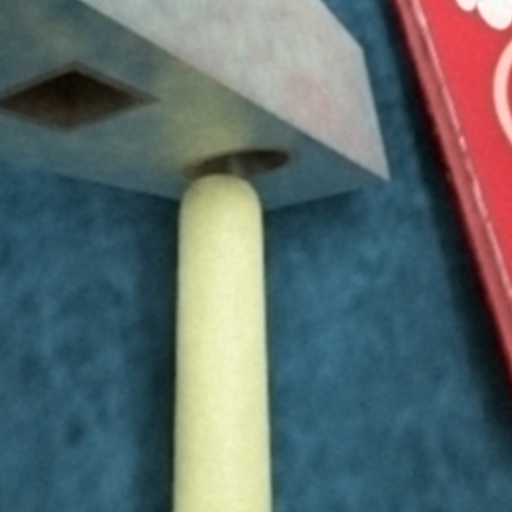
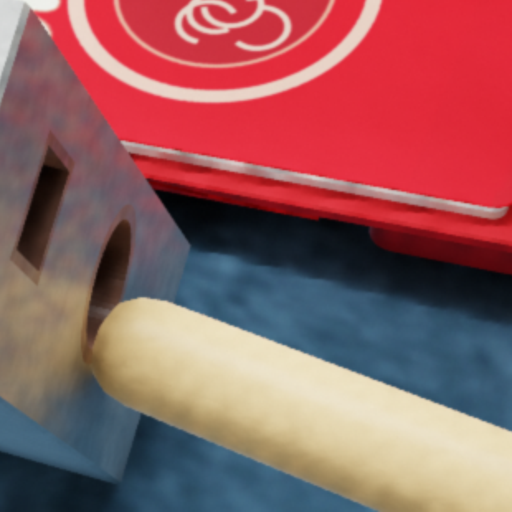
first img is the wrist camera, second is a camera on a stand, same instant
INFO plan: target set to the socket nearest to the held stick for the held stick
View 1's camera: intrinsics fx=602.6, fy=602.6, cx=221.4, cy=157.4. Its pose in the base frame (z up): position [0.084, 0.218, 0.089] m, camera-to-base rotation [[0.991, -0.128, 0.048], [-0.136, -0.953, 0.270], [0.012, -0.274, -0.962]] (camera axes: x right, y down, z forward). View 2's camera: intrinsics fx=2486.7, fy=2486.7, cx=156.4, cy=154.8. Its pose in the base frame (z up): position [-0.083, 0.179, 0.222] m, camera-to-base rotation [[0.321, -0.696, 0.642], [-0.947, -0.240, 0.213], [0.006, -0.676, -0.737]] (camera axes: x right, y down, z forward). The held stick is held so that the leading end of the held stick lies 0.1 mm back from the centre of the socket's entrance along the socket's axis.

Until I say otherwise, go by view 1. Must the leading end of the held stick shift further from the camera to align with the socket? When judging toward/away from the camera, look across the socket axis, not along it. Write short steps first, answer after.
View 1: leading end at [220, 177], socket at [241, 165]
View 2: leading end at [100, 335], socket at [109, 284]
Let g be the gap along the axis, d the offset away from view 1's camera, and s the offset to the right in view 1
s ≈ -3.7 mm
In view 1 it looks 1.4 mm out along the axis: 0.97 g + 0.25 d + 0.01 s = 1.4
In view 2 it looks 6.1 mm across the axis (down is positive): 0.56 d - 0.83 s = 6.1
Solving: g = 0.1 mm, d = 5.4 mm
Final answer: no
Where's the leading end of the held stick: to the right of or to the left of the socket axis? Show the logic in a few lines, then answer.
Leading end at [220, 177], socket at [241, 165]
Gap along the axis ≈ 0.1 mm
Pushed straight in, it lands at [220, 176]
Its miss has a component of 22.6 px to the left
Scale that way ≈ 6.18 px/mm
Offset = 22.6 / 6.18 = 3.7 mm
Final answer: left
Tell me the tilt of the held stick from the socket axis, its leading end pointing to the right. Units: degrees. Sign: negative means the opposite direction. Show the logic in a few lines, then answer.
Leading end at [220, 177]
30 mm back along its center line: [221, 367]
If it were straight, that would be at [246, 365]
The difference has a component of 25.1 px to the left
At about 6.54 px/mm, that's 25.1 / 6.54 = 3.8 mm
Its rear end leans asin(3.8 / 30) = 7° that way, so its leading end points to the right
Final answer: 7
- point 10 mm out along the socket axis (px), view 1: [250, 227]
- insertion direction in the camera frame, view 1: [-0.14, -0.95, 0.27]
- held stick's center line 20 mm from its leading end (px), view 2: [255, 397]
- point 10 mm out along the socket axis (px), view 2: [190, 305]
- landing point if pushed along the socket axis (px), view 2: [100, 335]
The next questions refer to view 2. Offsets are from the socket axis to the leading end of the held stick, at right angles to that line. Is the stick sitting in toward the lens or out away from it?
out
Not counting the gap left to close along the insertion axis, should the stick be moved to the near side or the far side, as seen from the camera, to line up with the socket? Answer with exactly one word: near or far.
near
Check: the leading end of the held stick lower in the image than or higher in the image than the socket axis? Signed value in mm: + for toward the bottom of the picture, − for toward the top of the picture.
6.1
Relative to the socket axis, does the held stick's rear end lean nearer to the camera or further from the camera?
nearer
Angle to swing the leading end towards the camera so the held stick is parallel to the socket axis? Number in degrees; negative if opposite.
4
